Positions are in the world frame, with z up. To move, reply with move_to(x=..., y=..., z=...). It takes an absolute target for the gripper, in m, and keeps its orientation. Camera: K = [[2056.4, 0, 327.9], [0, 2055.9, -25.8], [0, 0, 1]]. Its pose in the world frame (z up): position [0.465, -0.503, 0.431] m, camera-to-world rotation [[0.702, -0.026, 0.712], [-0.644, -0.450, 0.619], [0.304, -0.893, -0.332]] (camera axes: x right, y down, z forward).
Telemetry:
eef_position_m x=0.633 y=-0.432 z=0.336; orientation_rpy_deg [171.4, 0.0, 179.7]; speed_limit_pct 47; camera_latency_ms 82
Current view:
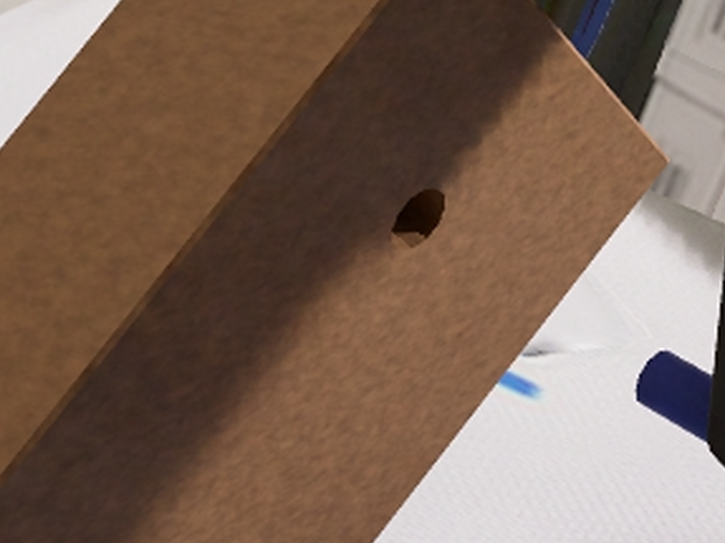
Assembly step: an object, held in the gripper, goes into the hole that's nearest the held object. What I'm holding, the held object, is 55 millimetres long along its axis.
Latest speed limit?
47%

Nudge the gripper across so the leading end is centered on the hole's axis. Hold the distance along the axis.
move_to(x=0.632, y=-0.432, z=0.334)
